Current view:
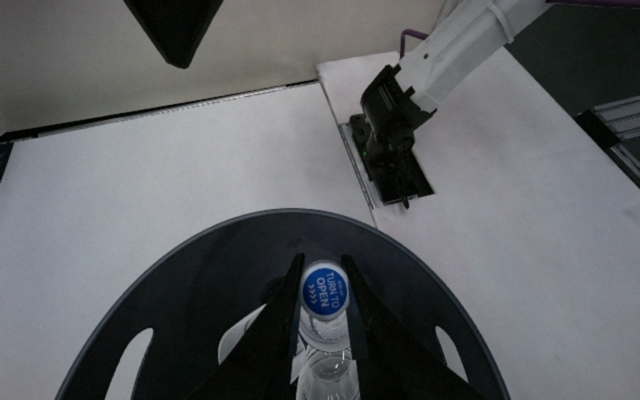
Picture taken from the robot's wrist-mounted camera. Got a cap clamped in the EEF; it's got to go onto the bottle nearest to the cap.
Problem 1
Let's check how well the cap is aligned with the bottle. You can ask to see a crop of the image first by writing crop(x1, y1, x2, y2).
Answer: crop(220, 210, 400, 390)
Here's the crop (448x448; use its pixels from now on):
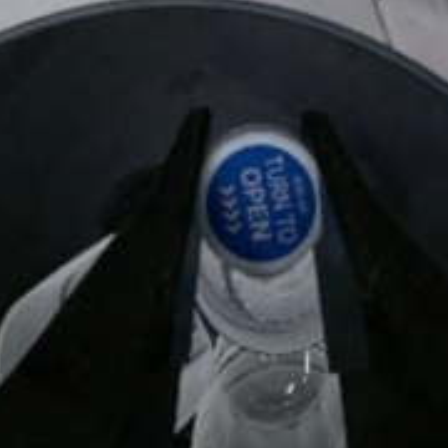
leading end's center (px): (258,187)
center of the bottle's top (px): (282,270)
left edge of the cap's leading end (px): (197,187)
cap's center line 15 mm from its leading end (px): (261,200)
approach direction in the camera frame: [0.00, 0.38, 0.93]
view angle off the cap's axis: 11°
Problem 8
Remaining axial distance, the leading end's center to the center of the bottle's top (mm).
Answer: Hard to tell when looking along the axis: probably 0 to 14 mm. A side view would settle it.
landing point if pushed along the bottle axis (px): (258,187)
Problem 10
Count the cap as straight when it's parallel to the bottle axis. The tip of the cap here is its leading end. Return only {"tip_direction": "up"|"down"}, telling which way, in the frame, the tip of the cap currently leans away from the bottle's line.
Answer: {"tip_direction": "up"}
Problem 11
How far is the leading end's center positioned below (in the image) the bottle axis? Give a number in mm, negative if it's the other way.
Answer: -19.2
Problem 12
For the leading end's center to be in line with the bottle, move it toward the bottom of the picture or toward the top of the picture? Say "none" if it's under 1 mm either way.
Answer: down
